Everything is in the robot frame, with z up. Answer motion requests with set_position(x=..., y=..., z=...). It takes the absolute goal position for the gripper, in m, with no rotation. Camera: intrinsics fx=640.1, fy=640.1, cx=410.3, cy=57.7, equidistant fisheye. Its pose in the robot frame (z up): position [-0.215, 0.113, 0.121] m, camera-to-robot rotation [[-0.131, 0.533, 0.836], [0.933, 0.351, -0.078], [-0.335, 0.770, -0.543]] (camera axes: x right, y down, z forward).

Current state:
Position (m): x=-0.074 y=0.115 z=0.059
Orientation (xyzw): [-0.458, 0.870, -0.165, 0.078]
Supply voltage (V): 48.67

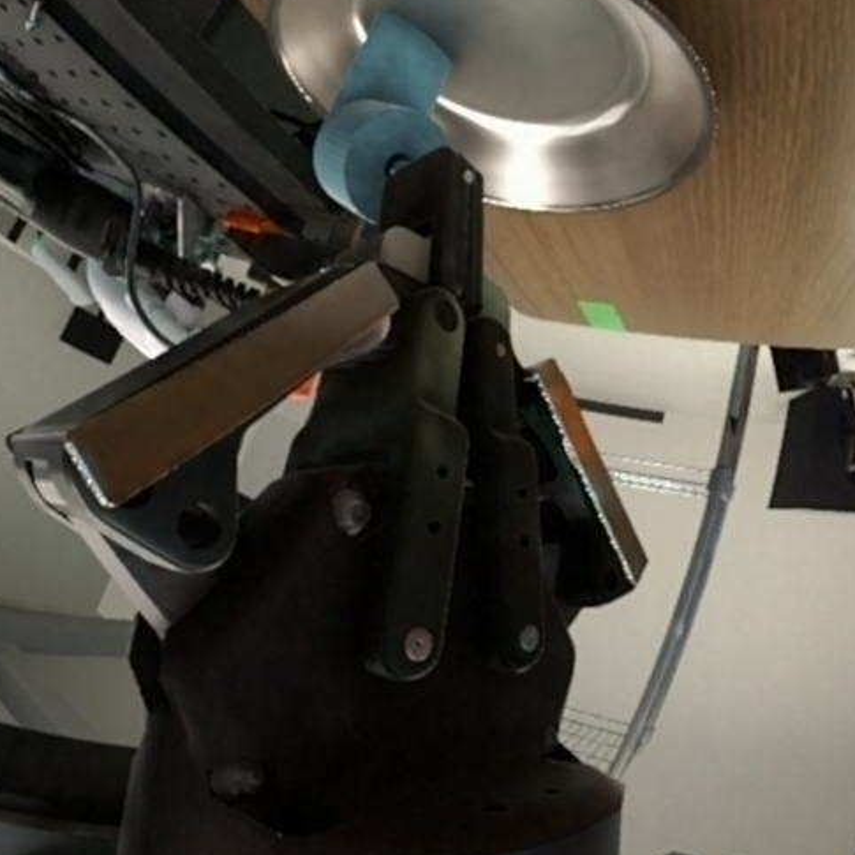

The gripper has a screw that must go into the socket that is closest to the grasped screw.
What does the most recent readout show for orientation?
[-0.458, 0.870, -0.165, 0.078]
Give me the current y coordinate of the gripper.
0.115 m
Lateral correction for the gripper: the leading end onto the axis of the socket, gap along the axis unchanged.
set_position(x=-0.073, y=0.117, z=0.058)
